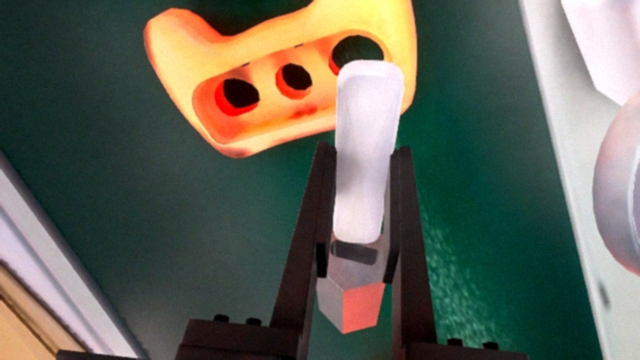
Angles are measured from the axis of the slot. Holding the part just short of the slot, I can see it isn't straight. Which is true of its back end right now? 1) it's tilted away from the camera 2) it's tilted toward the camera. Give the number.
1

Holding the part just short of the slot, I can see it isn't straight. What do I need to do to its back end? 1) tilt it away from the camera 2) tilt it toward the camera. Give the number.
2

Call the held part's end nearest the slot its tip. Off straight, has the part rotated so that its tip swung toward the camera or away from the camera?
Toward the camera

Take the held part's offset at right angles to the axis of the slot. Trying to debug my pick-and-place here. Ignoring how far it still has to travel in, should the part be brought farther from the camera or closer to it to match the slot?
Closer

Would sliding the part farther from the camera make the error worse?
Yes

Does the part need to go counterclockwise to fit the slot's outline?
No

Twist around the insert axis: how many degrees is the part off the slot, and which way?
11°, counterclockwise

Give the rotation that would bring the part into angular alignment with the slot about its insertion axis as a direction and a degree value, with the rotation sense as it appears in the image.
clockwise 11 deg
